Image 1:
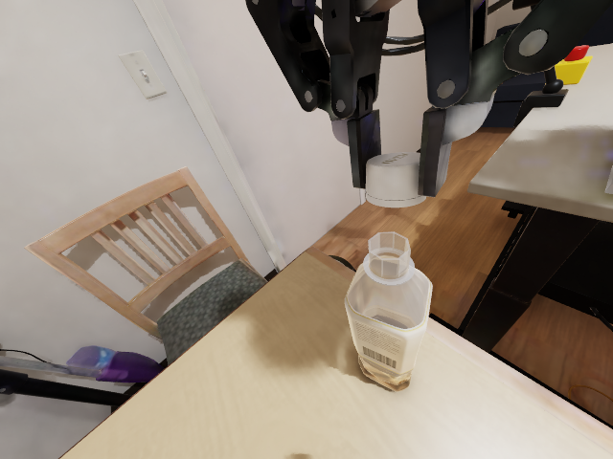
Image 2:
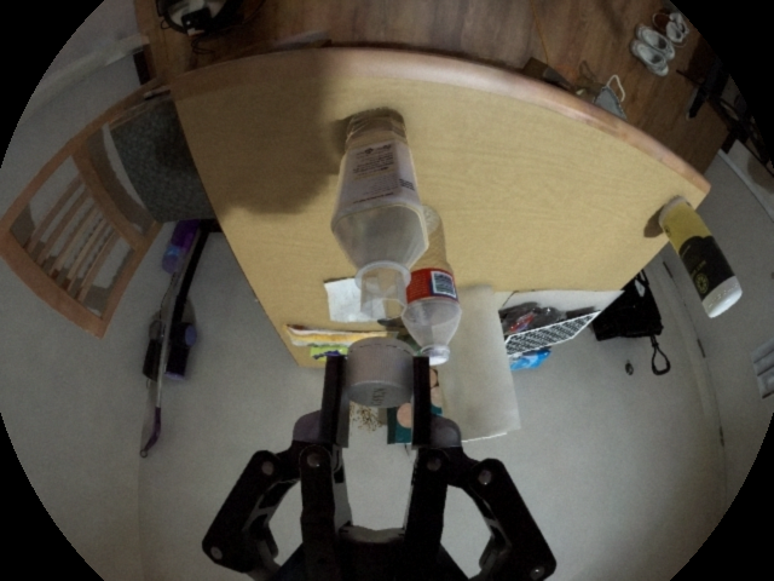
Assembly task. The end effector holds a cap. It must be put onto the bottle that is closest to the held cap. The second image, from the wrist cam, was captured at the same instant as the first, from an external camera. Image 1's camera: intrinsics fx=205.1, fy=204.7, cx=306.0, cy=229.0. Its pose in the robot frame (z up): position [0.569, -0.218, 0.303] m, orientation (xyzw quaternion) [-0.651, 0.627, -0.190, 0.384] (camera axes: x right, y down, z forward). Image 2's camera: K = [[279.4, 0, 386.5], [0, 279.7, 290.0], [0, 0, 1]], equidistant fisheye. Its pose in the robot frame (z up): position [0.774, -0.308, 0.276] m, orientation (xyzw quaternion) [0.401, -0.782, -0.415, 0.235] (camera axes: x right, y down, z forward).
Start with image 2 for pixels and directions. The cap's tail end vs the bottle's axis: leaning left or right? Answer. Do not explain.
left
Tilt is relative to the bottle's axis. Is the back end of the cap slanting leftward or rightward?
It slants leftward.
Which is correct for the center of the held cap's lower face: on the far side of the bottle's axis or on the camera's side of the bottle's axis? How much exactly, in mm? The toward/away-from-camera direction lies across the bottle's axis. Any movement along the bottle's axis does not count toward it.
10.3 mm to the camera's side
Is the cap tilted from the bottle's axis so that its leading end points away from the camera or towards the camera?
away
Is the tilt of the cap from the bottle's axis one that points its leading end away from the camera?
yes
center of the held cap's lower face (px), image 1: (394, 196)
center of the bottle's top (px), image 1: (388, 245)
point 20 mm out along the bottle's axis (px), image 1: (389, 220)
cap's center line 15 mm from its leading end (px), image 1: (396, 169)
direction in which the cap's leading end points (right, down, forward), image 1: [0.17, 0.85, 0.50]
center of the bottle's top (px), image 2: (383, 309)
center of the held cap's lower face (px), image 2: (380, 354)
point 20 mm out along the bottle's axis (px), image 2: (385, 343)
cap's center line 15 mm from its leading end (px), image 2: (379, 384)
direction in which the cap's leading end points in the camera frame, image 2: [0.04, -0.73, 0.68]
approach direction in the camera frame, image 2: [-0.03, -0.84, 0.55]
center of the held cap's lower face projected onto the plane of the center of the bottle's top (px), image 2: (379, 300)
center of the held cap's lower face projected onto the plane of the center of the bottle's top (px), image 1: (392, 234)
